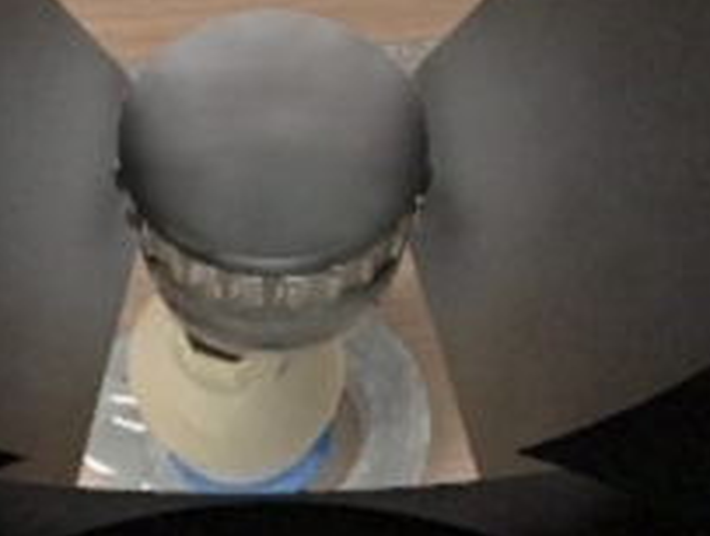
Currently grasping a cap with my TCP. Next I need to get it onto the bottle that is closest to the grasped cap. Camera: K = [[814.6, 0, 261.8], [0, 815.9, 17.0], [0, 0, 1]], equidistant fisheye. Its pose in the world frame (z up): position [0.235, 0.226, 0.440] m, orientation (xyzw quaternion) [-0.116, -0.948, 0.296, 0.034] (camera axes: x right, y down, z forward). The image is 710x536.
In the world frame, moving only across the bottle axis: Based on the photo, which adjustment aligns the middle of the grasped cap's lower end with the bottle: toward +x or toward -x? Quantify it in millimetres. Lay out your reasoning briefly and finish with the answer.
Move to the right ≈ -8.6 mm, along [-0.97, 0.24, 0.00]
Move toward the bottom of the picture ≈ -9.8 mm, along [0.24, 0.97, 0.00]
x: -8.6 × -0.97 + -9.8 × 0.24 = 6.0 mm
=> +x, 6.0 mm
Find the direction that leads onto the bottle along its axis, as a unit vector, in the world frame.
[0.00, 0.00, -1.00]
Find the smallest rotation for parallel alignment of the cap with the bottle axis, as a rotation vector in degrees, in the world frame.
[-5, 1, 0]
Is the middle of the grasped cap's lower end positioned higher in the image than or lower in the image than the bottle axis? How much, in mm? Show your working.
Leading end at (272, 241), bottle at (231, 309)
Gap along the axis ≈ 75.8 mm
Pushed straight on, it lands at (270, 352)
Its miss has a component of 42.6 px toward the bottom of the picture
Scale that way ≈ 4.36 px/mm
Offset = 42.6 / 4.36 = 9.8 mm
=> lower, 9.8 mm
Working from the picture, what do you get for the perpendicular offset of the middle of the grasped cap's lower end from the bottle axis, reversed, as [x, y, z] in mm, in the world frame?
[6.0, -11.6, 0.0]
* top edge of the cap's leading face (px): (272, 134)
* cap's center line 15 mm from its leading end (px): (272, 189)
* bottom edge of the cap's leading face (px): (273, 361)
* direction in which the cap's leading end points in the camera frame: [0.01, 0.64, 0.77]
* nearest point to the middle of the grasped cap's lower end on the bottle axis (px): (209, 173)
